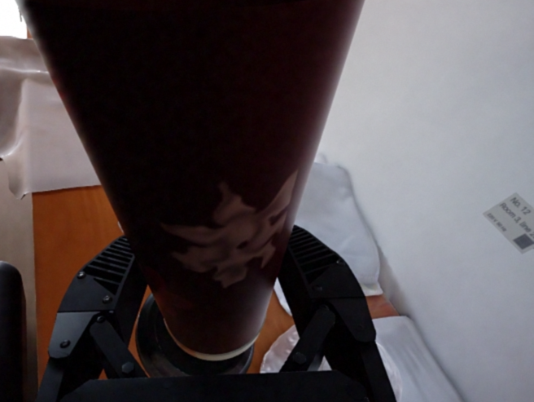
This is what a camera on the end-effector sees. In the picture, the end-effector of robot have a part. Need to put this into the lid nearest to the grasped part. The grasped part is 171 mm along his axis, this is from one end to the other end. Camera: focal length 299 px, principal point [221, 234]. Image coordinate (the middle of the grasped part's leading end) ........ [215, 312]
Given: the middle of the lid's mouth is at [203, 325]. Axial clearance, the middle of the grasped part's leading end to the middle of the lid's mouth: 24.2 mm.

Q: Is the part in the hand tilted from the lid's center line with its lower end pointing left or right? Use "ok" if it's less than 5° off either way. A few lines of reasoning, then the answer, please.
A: Lower end at [215, 312]
50 mm back along its center line: [212, 266]
If it were straight, that would be at [248, 275]
The difference has a component of 33.9 px left
At about 1.71 px/mm, that's 33.9 / 1.71 = 19.8 mm
Its top leans asin(19.8 / 50) = 23° that way, so its lower end points right
=> Right

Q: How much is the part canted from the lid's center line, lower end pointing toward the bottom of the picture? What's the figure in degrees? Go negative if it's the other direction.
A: 4
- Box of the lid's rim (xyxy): [154, 282, 247, 378]
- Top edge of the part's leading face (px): [216, 273]
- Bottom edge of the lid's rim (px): [201, 378]
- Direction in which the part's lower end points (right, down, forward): [0.02, 0.69, 0.73]
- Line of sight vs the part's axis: 29°
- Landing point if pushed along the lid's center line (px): [203, 325]
